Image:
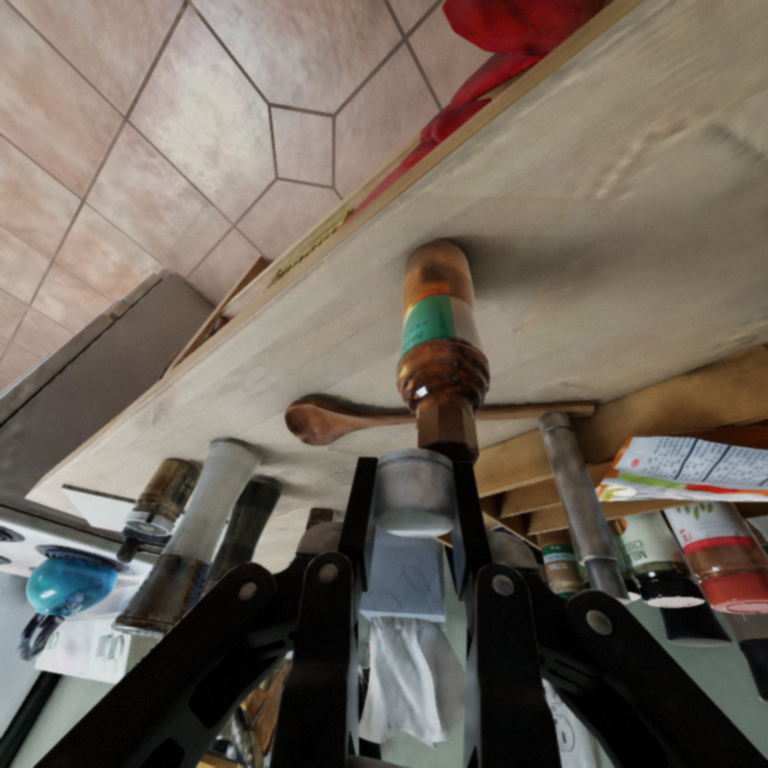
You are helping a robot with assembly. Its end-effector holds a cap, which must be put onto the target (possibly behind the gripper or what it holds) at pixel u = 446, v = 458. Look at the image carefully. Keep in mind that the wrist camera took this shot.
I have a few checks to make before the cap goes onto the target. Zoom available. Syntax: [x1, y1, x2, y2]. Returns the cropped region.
[290, 400, 480, 590]
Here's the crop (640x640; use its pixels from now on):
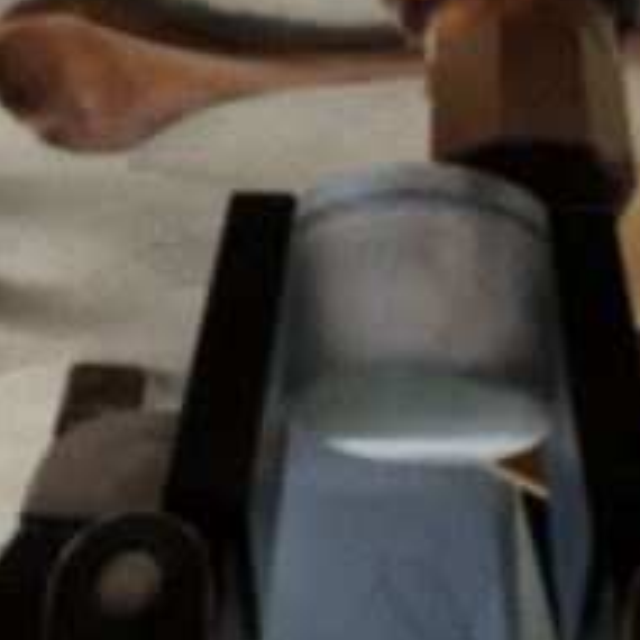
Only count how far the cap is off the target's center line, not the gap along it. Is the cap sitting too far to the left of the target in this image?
Yes
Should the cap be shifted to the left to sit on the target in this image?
No
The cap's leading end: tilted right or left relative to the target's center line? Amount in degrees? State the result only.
0°
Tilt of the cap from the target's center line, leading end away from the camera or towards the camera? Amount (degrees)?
1° towards
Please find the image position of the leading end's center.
x=420, y=233
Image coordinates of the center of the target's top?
x=525, y=196
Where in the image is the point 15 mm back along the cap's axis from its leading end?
x=417, y=367
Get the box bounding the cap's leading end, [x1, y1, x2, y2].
[287, 160, 557, 294]
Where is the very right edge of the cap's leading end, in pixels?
x=557, y=236
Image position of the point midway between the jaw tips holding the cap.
x=418, y=261
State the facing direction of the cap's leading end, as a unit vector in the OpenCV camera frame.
[0.08, -0.73, 0.68]
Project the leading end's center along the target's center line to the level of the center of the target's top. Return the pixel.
x=421, y=193
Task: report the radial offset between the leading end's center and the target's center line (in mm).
11.6
